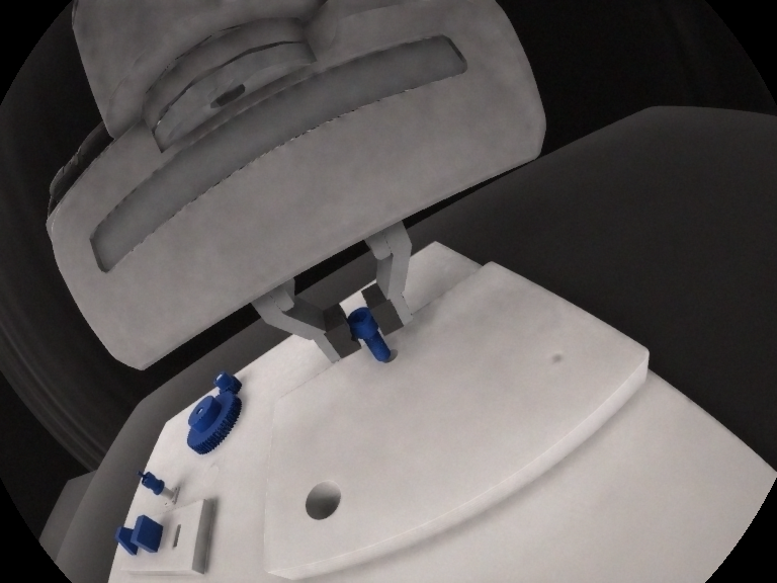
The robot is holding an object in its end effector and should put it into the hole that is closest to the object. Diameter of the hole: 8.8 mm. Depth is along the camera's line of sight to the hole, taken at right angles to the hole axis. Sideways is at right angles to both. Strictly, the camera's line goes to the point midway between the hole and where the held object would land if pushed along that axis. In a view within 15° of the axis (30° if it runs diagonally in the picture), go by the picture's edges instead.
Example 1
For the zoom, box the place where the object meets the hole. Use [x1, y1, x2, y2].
[320, 290, 430, 400]
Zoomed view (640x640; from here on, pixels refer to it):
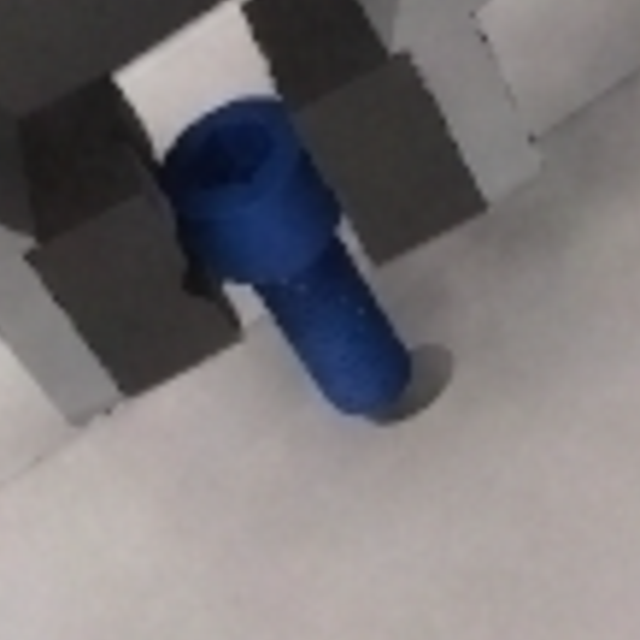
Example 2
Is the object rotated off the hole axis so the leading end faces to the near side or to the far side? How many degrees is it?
13° to the far side
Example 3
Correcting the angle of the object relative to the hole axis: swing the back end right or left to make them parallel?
Left
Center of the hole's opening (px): (406, 382)
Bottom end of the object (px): (368, 378)
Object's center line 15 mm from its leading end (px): (297, 265)
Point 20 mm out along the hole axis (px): (277, 211)
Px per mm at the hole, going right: 12.0
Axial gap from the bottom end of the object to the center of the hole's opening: 1.4 mm
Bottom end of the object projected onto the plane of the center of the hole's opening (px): (376, 388)
